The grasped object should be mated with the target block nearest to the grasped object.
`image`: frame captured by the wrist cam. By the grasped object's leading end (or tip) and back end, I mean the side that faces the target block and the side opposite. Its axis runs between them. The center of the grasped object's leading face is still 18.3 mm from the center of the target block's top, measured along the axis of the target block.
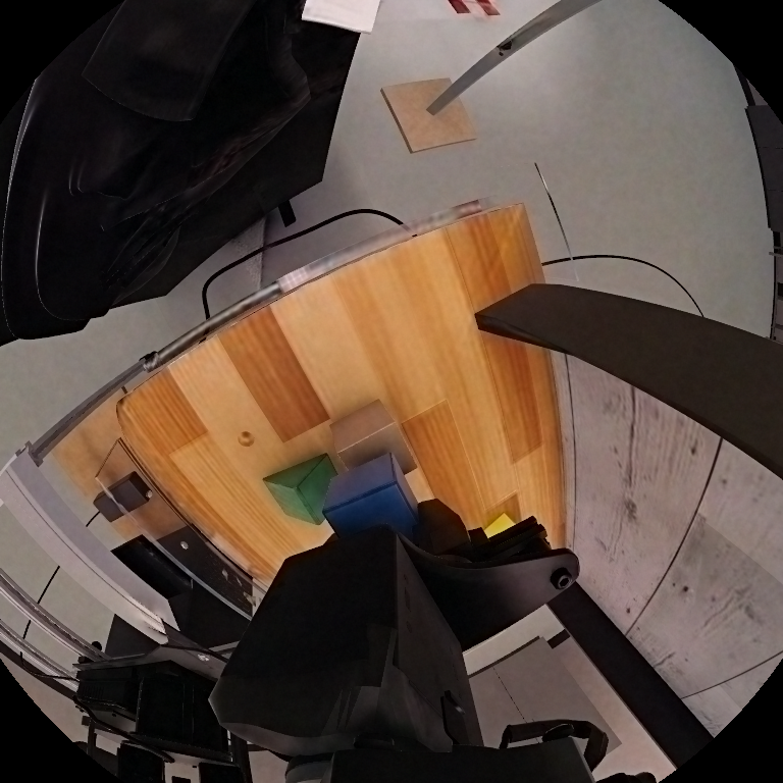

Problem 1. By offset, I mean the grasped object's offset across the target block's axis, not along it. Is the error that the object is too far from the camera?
Yes
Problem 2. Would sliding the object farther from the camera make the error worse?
Yes
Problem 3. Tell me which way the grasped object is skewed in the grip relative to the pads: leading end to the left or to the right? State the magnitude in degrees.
0 degrees
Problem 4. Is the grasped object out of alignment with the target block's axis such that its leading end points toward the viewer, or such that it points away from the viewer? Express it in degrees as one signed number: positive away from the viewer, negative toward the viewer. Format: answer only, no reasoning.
15
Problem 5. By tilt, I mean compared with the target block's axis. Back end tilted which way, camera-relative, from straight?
Toward the camera.
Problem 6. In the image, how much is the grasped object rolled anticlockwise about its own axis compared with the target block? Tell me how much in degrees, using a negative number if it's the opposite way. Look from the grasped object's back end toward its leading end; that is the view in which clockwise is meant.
-1
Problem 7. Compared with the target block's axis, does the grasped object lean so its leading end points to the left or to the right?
right
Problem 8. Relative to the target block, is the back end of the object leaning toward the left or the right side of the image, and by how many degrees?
Toward the left side, 9 degrees
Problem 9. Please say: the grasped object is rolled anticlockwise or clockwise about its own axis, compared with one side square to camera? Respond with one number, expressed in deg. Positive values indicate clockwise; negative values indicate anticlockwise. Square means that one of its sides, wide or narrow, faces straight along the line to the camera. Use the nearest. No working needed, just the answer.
-20
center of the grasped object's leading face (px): (391, 519)
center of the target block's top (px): (379, 461)
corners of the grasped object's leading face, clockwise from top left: (330, 477), (391, 450), (444, 552), (390, 574)
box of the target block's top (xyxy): [335, 420, 419, 497]
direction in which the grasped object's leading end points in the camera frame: [-0.05, -0.17, 0.98]
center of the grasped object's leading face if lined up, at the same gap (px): (391, 484)
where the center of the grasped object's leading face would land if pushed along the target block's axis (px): (380, 495)
